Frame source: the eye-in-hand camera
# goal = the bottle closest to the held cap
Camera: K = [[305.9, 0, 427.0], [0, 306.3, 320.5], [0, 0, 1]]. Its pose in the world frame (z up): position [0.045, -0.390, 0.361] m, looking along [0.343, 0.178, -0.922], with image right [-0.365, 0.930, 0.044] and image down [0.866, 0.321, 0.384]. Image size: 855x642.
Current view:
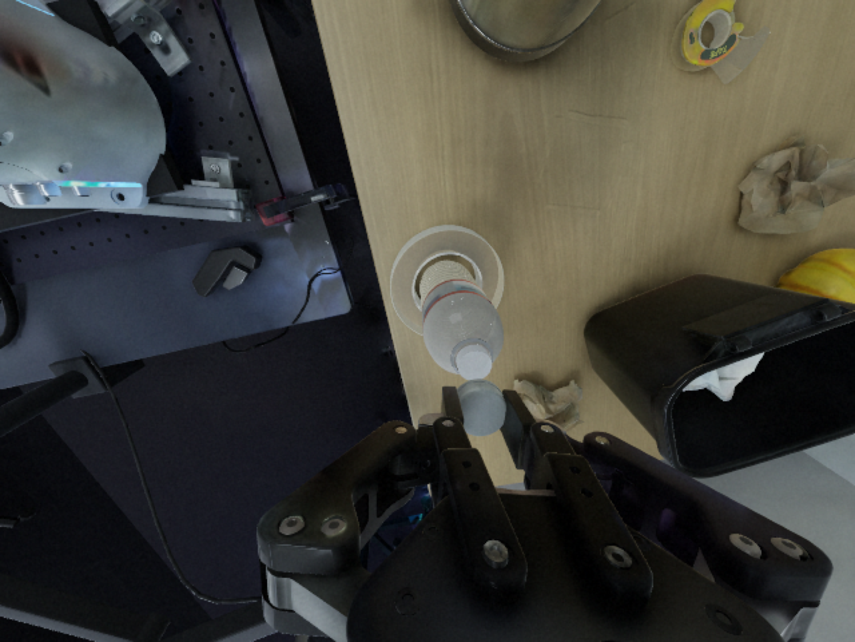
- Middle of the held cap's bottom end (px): (477, 402)
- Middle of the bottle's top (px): (474, 366)
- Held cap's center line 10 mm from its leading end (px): (480, 412)
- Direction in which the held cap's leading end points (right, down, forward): [0.01, -0.22, 0.97]
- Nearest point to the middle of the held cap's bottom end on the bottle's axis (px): (486, 399)
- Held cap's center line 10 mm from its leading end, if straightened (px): (481, 415)
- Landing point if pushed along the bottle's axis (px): (467, 369)
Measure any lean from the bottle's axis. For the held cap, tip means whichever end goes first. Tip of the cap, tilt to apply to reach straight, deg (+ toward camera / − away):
10°
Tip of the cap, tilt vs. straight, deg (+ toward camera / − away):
-10°
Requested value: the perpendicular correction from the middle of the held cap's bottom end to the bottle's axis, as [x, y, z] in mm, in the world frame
[-3.6, 3.7, 0.0]
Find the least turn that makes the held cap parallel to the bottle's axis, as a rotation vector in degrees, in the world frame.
[-7, 8, 0]
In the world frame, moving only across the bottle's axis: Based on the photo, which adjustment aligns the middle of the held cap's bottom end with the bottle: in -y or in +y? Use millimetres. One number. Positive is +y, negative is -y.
4
